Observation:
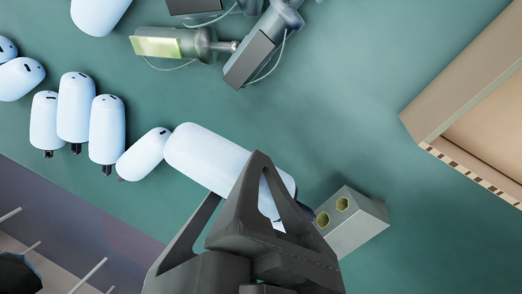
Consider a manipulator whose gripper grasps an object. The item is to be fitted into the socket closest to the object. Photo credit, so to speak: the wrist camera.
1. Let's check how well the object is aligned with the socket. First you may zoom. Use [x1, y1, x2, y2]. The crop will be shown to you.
[280, 180, 380, 280]
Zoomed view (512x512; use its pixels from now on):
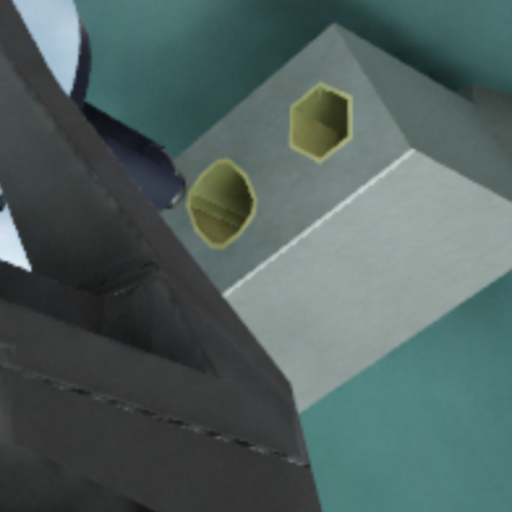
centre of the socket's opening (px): (220, 202)
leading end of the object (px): (178, 194)
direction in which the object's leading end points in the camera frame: [0.77, 0.51, 0.39]
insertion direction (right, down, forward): [0.80, 0.45, 0.40]
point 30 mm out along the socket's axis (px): (98, 147)
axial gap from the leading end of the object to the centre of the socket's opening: 12 mm
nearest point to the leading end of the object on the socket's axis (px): (174, 182)
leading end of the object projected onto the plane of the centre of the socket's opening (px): (225, 215)

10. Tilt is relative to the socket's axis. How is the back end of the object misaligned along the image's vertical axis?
Tilted up

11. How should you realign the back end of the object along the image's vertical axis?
Tilt it down

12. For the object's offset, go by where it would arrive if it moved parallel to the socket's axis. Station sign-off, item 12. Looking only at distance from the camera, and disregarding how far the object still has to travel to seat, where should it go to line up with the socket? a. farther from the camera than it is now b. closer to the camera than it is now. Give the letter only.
a

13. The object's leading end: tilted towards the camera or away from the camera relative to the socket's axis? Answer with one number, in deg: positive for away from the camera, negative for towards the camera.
0
